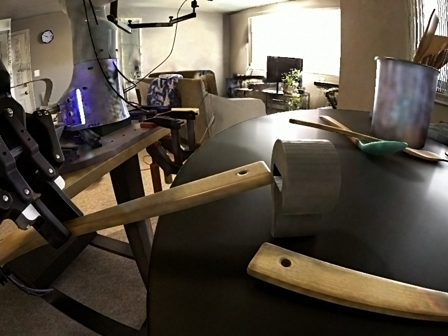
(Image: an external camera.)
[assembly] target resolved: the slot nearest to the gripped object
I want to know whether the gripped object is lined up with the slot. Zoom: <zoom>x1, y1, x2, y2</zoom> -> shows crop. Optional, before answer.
<zoom>130, 70, 310, 250</zoom>
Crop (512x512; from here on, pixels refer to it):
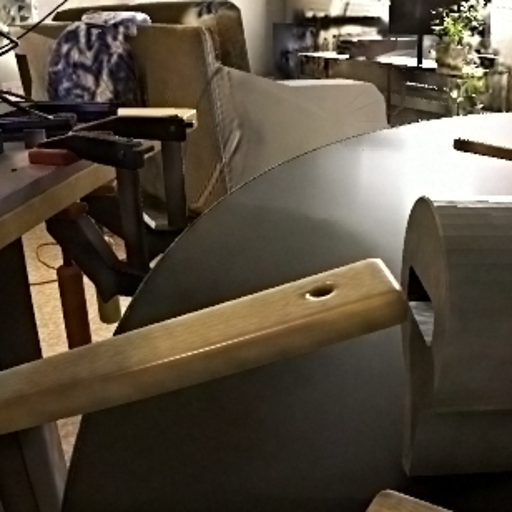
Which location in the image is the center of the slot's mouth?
[419, 303]
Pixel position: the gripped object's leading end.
[396, 285]
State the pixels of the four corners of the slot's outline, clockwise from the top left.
[409, 260], [435, 307], [430, 352], [406, 299]
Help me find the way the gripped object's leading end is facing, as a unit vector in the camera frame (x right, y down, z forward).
[0.95, -0.30, -0.03]
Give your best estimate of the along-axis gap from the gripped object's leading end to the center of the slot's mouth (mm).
4.9
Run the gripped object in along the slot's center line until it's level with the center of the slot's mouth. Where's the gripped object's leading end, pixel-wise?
[418, 285]
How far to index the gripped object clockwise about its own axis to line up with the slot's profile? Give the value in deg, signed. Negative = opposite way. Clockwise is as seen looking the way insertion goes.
0
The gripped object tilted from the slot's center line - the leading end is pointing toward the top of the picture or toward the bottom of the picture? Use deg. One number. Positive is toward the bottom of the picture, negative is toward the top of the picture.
-17
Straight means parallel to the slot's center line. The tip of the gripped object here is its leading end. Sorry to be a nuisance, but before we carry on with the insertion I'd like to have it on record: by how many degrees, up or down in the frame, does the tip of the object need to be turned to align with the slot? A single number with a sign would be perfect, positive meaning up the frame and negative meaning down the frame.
-17°
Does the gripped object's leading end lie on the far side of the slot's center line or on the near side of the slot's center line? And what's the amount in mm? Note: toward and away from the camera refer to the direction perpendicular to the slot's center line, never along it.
0.8 mm to the far side
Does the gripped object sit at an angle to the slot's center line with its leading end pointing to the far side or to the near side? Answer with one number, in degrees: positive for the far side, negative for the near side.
-1
